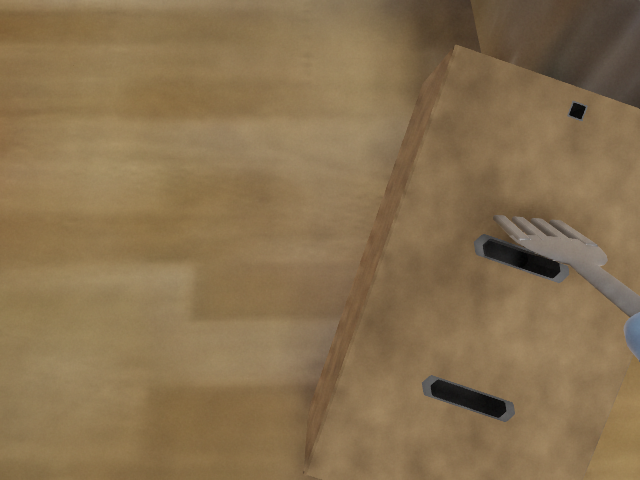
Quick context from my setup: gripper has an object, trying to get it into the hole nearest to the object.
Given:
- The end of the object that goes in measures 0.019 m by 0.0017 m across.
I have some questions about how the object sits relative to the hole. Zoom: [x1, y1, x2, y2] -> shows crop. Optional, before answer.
[350, 100, 640, 390]
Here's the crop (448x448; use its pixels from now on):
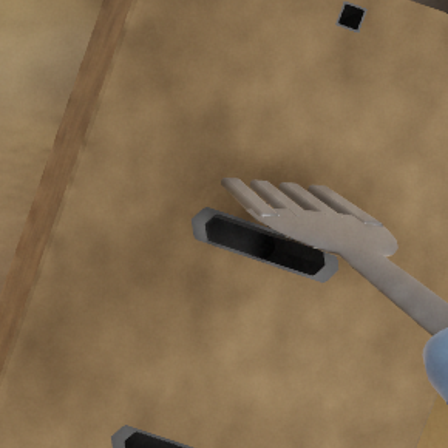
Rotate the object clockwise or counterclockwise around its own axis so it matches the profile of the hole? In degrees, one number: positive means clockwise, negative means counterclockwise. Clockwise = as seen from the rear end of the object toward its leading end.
14
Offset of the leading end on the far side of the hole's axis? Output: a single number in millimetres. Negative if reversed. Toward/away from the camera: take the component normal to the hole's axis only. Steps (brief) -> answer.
Leading end at [272, 185], hole at [265, 244]
Gap along the axis ≈ 2.9 mm
Pushed straight in, it lands at [265, 184]
Its miss has a component of 13.0 px to the near side
Scale that way ≈ 5.78 px/mm
Offset = 13.0 / 5.78 = 2.2 mm
Final answer: -2.2
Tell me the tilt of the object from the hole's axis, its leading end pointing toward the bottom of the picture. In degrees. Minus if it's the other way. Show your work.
Leading end at [272, 185]
30 mm back along its center line: [353, 250]
If it were straight, that would be at [372, 194]
The difference has a component of 58.3 px toward the bottom of the picture
At about 7.83 px/mm, that's 58.3 / 7.83 = 7.4 mm
Its rear end leans asin(7.4 / 30) = 14° that way, so its leading end points toward the top of the picture
Final answer: -14
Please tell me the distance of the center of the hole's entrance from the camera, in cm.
13.8 cm
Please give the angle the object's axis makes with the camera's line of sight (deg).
25°
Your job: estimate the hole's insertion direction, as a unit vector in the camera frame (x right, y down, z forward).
[0.01, -0.08, 1.00]
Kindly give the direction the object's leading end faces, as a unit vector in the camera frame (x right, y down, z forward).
[0.06, -0.32, 0.95]
